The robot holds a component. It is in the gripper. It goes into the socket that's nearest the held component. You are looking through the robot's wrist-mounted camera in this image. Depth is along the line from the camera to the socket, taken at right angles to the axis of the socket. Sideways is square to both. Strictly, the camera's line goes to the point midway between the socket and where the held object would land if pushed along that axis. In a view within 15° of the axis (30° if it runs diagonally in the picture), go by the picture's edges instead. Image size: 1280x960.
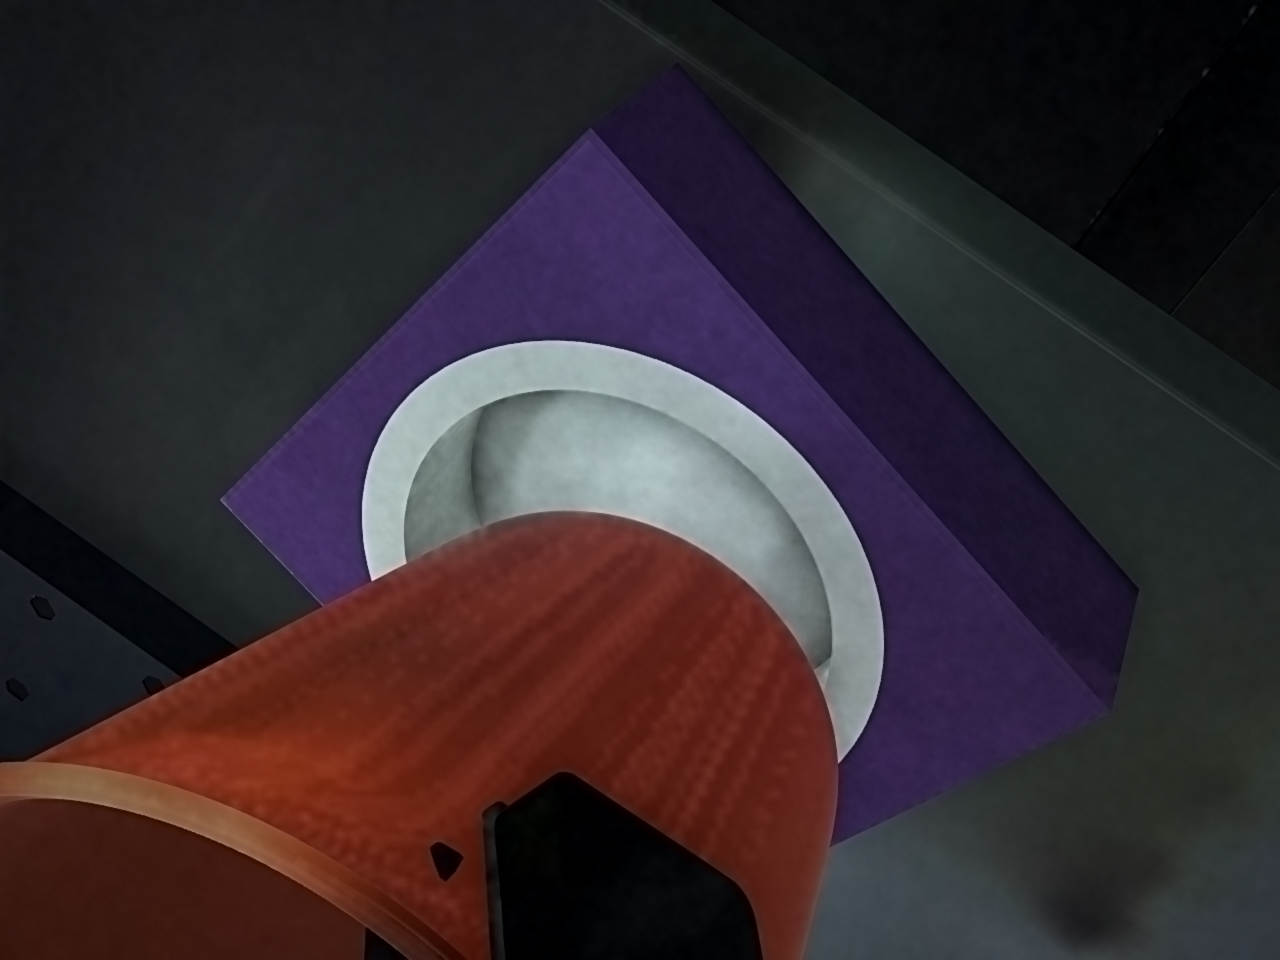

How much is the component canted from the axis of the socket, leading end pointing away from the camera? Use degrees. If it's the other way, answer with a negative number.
9.6
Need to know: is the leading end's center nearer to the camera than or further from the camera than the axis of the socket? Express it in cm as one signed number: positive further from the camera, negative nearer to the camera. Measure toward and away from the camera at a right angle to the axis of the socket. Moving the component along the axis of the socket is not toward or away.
-0.59
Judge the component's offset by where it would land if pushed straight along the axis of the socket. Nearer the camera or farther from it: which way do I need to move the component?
Farther from it.
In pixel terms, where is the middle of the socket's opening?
[607, 598]
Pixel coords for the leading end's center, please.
[608, 728]
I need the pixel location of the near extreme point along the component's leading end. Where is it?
[730, 560]
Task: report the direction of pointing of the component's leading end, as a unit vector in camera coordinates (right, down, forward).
[0.35, -0.33, 0.88]
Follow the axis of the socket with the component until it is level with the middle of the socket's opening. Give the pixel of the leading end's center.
[684, 610]
